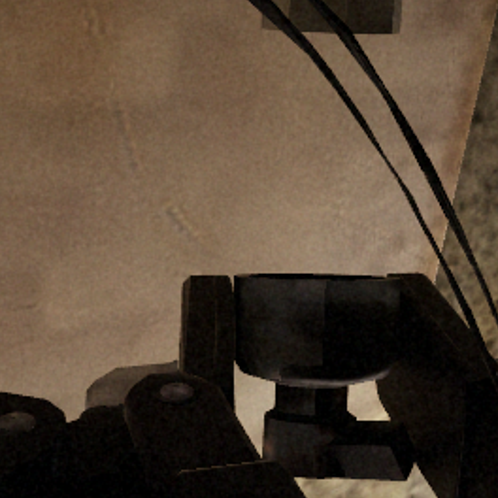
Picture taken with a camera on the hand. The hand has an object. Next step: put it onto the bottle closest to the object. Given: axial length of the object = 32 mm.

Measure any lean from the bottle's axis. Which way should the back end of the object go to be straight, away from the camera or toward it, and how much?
Away from the camera, 11 degrees.

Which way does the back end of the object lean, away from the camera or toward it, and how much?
Toward the camera, 11 degrees.

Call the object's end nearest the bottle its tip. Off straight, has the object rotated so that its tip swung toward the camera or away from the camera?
Away from the camera
